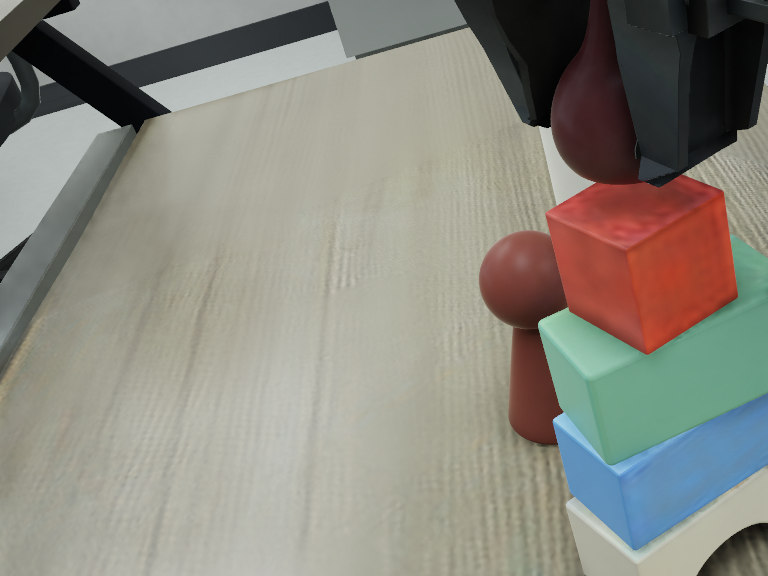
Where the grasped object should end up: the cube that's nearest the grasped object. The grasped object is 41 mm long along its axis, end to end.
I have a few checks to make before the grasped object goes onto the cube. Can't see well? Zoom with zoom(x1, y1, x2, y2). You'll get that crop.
zoom(398, 0, 768, 370)
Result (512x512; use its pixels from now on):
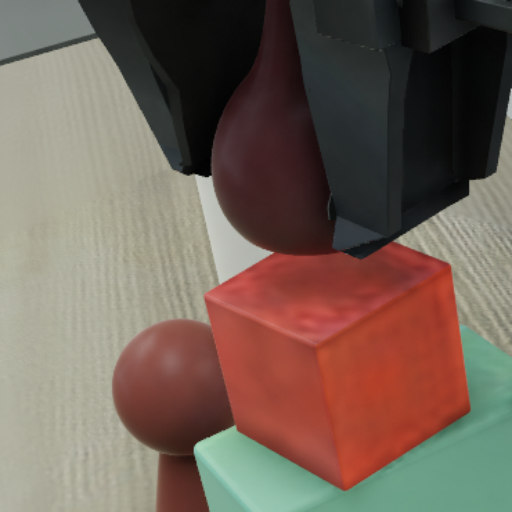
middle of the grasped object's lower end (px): [321, 209]
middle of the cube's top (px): [322, 276]
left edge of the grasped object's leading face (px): [229, 223]
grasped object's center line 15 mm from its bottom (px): [313, 126]
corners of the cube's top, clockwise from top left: [197, 290], [333, 215], [457, 260], [311, 346]
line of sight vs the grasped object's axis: 60°
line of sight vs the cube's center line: 61°
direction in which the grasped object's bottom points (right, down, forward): [0.23, 0.78, 0.58]
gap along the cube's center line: 11.3 mm
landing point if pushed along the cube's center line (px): [332, 269]

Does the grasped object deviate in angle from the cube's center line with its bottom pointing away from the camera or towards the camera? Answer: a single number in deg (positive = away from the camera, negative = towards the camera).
4

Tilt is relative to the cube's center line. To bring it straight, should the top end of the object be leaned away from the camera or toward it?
Lean it 4 degrees away from the camera.

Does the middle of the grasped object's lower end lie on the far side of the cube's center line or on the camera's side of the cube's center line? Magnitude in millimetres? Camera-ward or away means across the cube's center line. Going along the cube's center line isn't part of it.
far side, 1.5 mm

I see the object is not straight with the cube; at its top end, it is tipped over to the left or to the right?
It is tipped to the right.

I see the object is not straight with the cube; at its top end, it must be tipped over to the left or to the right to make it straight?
It must be tipped to the left.
